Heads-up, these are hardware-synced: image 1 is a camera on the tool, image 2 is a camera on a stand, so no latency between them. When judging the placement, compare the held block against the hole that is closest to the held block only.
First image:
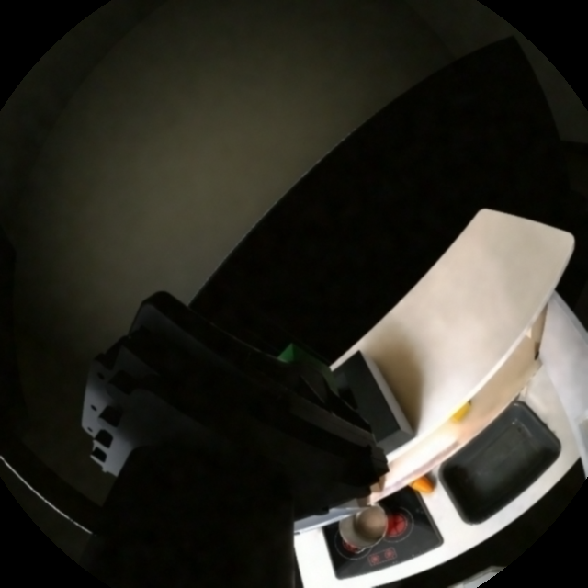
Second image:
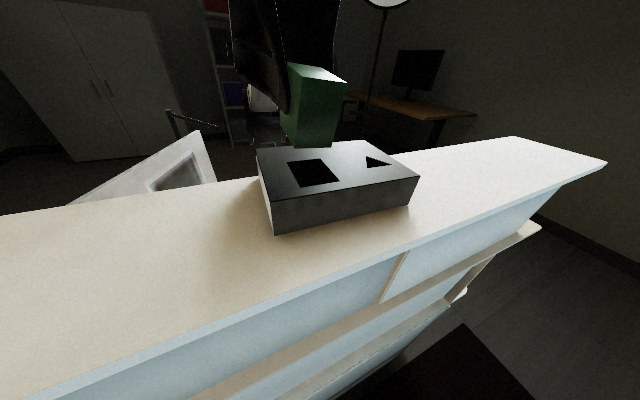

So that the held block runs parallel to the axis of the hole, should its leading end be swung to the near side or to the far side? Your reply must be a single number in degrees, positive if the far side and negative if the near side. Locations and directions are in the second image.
-6
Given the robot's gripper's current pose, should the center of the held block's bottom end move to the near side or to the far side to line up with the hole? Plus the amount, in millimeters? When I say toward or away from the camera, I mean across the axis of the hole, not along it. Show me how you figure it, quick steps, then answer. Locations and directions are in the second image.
The second image: leading end at [304, 135], hole at [311, 171]
The first image: leading end at [322, 394], hole at [336, 398]
Let g be the gap along the axis, d the offset away from the second image's camera, and s the offset to the right in the second image
s ≈ -5.9 mm
In the second image it looks 24.9 mm out along the axis: 0.88 g + 0.47 d + 0.01 s = 24.9
In the first image it looks 10.3 mm out along the axis: 0.69 g - 0.45 d + 0.57 s = 10.3
Solving: g = 24.5 mm, d = 7.2 mm
Final answer: near side, 7.2 mm
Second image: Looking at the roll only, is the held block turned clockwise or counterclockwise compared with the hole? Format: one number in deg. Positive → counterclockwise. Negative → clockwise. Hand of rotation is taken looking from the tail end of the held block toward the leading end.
3
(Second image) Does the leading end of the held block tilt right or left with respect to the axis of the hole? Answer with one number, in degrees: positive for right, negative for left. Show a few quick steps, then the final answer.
Leading end at [304, 135]
30 mm back along its center line: [310, 88]
If it were straight, that would be at [304, 86]
The difference has a component of 6.2 px right
At about 1.63 px/mm, that's 6.2 / 1.63 = 3.8 mm
Its tail end leans asin(3.8 / 30) = 7° that way, so its leading end points left
Final answer: -7
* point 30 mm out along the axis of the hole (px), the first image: [312, 385]
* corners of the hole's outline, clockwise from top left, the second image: [286, 162], [320, 158], [340, 181], [300, 187]
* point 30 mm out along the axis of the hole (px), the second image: [312, 131]
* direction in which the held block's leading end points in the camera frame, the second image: [-0.19, 0.72, 0.67]
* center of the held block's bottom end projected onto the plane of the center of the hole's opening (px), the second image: [304, 166]
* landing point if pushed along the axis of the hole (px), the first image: [342, 404]
